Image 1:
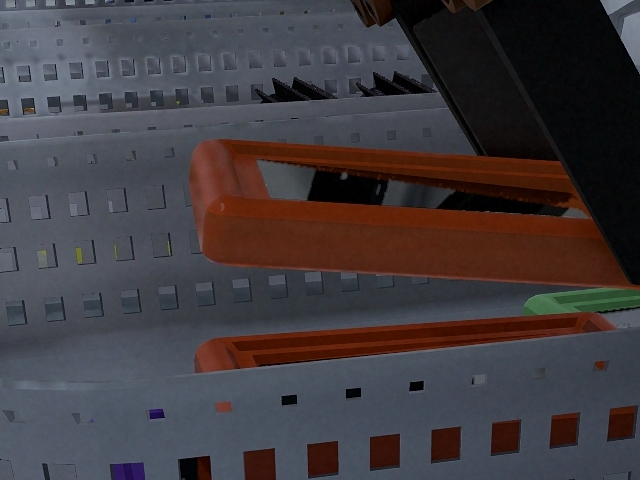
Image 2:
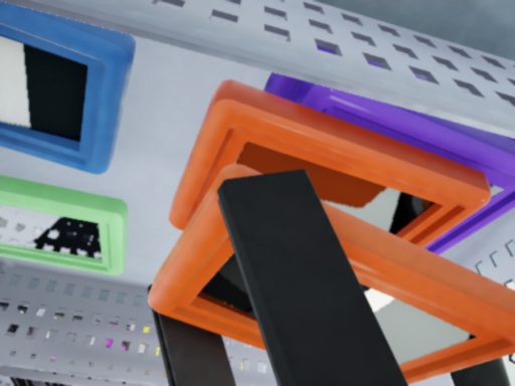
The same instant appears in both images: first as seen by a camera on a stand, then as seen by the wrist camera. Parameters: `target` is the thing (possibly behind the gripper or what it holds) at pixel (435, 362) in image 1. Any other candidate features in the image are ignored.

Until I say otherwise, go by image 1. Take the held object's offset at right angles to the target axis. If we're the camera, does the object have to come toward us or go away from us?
away from us
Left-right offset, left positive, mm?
1.7 mm
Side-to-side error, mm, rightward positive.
-1.7 mm
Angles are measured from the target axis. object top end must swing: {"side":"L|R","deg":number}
{"side":"L","deg":6.3}
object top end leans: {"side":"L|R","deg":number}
{"side":"R","deg":6.3}
